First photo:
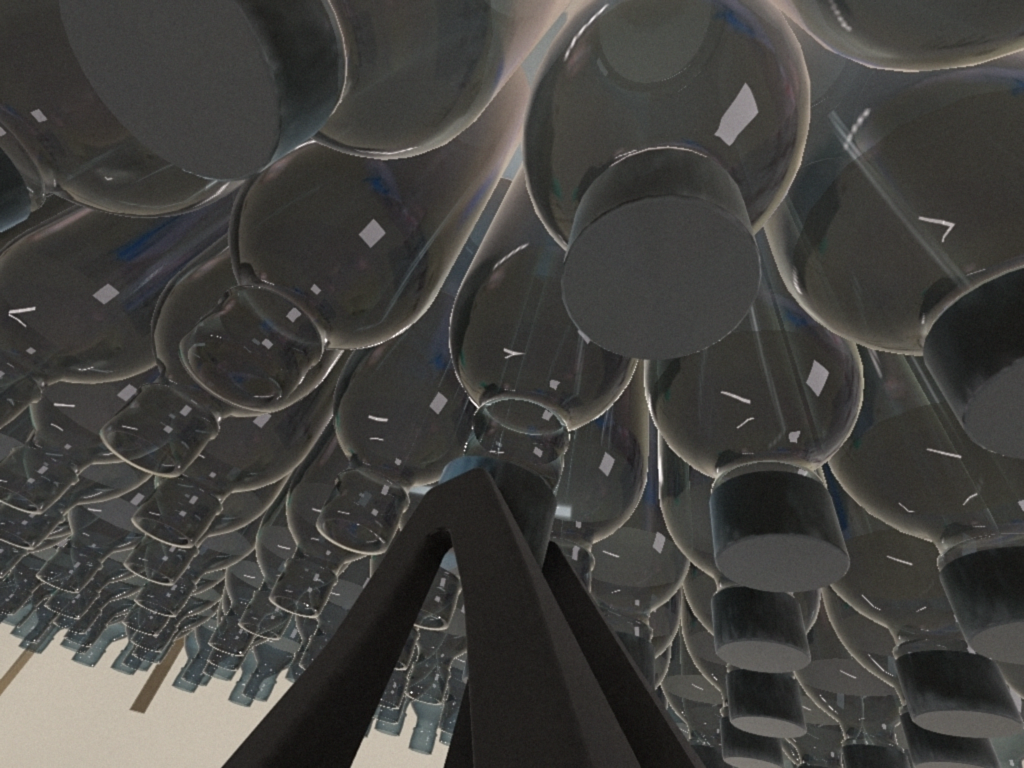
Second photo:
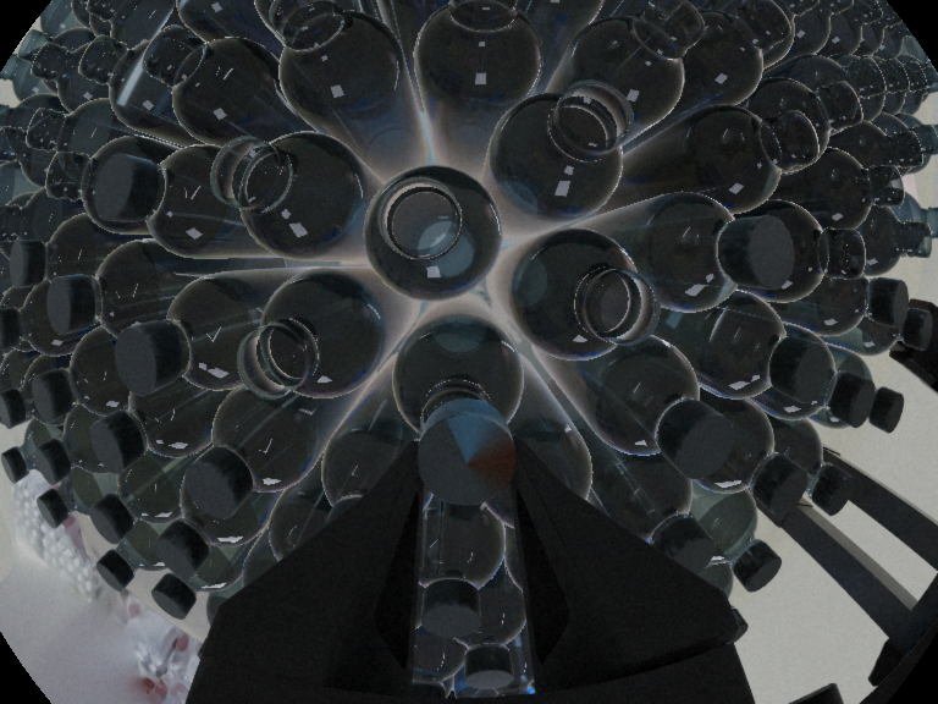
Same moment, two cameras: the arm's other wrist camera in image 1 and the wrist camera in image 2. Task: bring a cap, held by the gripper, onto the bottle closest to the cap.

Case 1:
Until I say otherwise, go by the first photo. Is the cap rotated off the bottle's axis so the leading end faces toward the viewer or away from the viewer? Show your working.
Leading end at (499, 491)
10 mm back along its center line: (485, 530)
If it were straight, that would be at (489, 530)
The difference has a component of 1.4 px away from the viewer
At about 2.15 px/mm, that's 1.4 / 2.15 = 0.7 mm
Its back end leans asin(0.7 / 10) = 4° that way, so its leading end points toward the viewer
Answer: Toward
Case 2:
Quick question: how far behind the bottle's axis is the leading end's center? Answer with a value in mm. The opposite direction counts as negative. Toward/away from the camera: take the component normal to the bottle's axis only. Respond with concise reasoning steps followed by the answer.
The first photo: leading end at (499, 491), bottle at (507, 485)
The second photo: leading end at (466, 440), bottle at (456, 434)
Let g be the gap along the axis, d the offset away from the first photo's camera, and s the offset to the right in the first photo
s ≈ -1.5 mm
In the first photo it looks 2.0 mm out along the axis: 0.84 g + 0.54 d = 2.0
In the second photo it looks 2.0 mm out along the axis: 0.43 g - 0.57 d + 0.7 s = 2.0
Solving: g = 3.9 mm, d = -2.4 mm
Answer: -2.4
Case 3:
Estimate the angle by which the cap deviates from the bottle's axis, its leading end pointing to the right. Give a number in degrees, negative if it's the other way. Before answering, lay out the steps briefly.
Leading end at (499, 491)
10 mm back along its center line: (485, 530)
If it were straight, that would be at (489, 530)
The difference has a component of 2.9 px to the left
At about 4.52 px/mm, that's 2.9 / 4.52 = 0.6 mm
Its back end leans asin(0.6 / 10) = 3° that way, so its leading end points to the right
Answer: 3
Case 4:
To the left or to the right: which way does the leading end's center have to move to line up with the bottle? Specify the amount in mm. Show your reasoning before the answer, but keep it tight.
Leading end at (499, 491), bottle at (507, 485)
Gap along the axis ≈ 4.0 mm
Pushed straight on, it lands at (502, 477)
Its miss has a component of 6.4 px to the left
Scale that way ≈ 4.13 px/mm
Offset = 6.4 / 4.13 = 1.5 mm
Answer: Right, 1.5 mm
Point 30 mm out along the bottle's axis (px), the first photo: (476, 609)
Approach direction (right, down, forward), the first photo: [0.20, -0.69, 0.69]
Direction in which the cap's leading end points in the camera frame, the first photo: [0.27, -0.72, 0.64]
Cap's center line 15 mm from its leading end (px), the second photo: (466, 460)
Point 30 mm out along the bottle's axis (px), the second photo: (456, 484)
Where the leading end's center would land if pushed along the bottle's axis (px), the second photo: (465, 435)
